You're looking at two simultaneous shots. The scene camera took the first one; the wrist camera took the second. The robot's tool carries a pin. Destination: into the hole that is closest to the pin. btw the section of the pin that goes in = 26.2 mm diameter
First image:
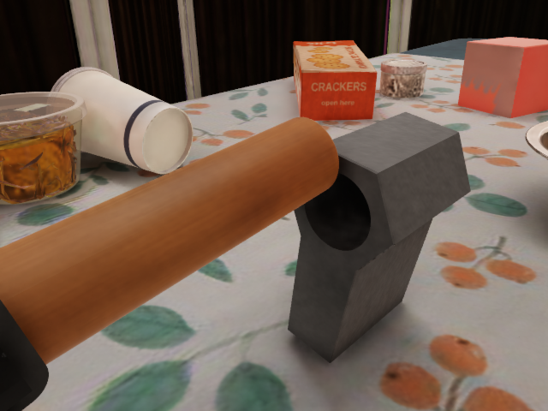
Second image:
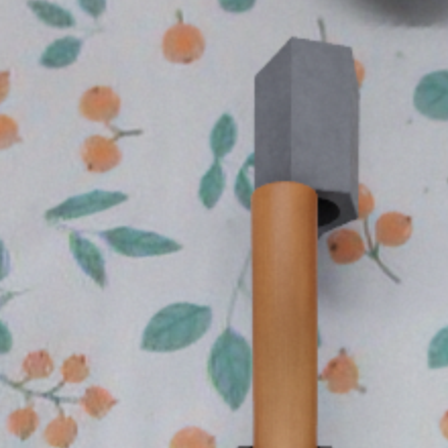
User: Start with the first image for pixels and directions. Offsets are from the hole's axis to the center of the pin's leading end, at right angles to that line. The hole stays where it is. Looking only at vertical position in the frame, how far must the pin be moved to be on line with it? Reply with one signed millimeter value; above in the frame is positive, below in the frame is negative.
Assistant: -20.9 mm

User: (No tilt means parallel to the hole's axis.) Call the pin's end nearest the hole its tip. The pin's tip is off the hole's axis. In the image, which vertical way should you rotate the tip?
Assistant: Down

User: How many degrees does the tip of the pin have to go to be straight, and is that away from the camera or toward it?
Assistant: 2°, away from the camera

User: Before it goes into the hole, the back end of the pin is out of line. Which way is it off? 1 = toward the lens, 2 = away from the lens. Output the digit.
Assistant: 2

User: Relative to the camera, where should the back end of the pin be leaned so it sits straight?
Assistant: Toward the camera
